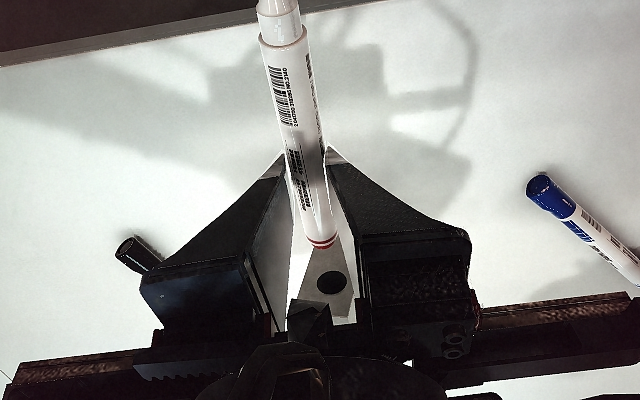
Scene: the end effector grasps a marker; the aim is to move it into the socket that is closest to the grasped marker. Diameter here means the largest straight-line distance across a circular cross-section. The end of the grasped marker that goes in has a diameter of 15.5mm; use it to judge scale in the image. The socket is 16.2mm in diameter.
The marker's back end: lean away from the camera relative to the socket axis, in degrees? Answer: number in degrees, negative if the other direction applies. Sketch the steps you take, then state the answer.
If it were straight, the marker would be seen about 46° from end-on
It's seen about 33° from end-on
Its back end leans 46 - 33 = 13° towards the camera, so its leading end points away from the camera
=> -13
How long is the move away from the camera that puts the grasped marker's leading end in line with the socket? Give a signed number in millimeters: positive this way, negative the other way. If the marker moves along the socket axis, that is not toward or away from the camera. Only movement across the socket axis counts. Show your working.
Leading end at [322, 239], socket at [331, 282]
Gap along the axis ≈ 34.6 mm
Pushed straight in, it lands at [332, 285]
Its miss has a component of 3.8 px towards the camera
Scale that way ≈ 1.45 px/mm
Offset = 3.8 / 1.45 = 2.6 mm
=> 2.6
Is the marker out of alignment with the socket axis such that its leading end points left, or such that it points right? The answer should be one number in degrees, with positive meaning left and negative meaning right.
1
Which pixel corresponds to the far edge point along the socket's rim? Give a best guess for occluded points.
[329, 271]
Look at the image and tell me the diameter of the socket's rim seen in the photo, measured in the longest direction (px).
30
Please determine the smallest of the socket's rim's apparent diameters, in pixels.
23
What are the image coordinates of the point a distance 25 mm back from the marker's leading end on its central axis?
[316, 209]
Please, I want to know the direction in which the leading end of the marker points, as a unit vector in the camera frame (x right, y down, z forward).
[0.11, 0.61, 0.79]
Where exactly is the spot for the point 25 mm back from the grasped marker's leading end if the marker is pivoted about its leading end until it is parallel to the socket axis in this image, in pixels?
[314, 200]
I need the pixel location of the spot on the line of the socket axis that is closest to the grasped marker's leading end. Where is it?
[321, 236]
